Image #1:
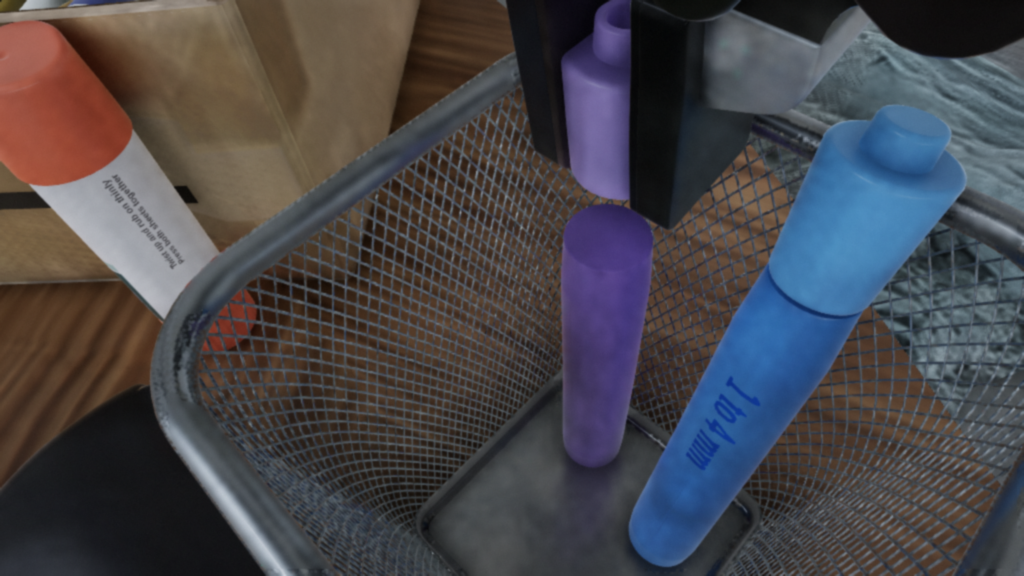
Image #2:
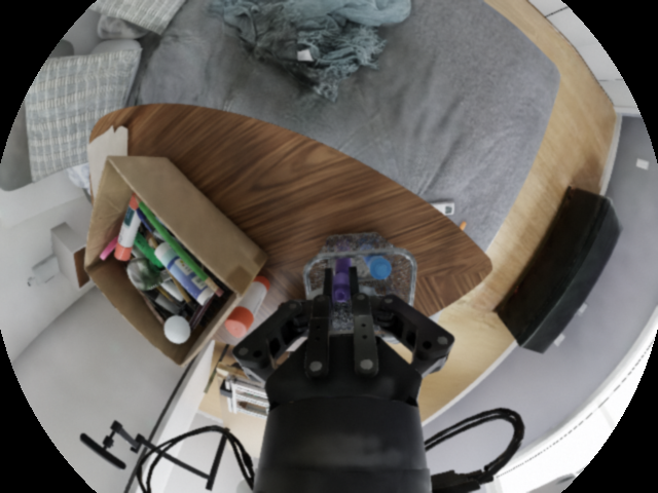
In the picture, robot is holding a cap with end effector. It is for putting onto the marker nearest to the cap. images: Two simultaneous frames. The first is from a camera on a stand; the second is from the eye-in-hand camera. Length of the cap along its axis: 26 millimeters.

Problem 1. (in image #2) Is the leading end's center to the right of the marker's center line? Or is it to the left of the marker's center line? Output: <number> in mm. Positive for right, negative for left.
-2

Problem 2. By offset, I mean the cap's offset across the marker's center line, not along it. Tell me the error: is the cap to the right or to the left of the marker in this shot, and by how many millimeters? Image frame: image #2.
To the left, 2 millimeters

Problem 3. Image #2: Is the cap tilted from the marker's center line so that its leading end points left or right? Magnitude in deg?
1.3 deg right

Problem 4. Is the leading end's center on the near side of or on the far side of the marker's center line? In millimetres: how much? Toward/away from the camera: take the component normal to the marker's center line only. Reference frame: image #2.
4 mm to the near side

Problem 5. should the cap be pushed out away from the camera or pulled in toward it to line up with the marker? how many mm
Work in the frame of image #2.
pushed out away from the camera, 4 mm

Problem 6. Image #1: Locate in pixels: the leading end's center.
(619, 166)

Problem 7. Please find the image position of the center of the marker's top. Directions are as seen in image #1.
(608, 236)

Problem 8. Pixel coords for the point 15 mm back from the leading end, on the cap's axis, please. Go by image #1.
(625, 87)

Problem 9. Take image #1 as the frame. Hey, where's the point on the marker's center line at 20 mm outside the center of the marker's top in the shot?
(617, 148)

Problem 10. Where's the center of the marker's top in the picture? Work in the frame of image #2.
(343, 277)

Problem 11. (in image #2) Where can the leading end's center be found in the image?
(341, 280)

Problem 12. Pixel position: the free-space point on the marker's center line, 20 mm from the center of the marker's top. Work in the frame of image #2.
(343, 287)

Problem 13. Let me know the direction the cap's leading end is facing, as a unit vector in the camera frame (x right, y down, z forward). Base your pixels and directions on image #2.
[0.06, -0.36, 0.93]

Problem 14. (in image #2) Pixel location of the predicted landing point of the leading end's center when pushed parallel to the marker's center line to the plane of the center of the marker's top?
(341, 273)

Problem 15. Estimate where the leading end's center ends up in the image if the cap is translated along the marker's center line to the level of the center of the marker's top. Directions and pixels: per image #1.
(613, 218)

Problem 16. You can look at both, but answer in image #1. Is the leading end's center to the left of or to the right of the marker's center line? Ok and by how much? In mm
1 mm right
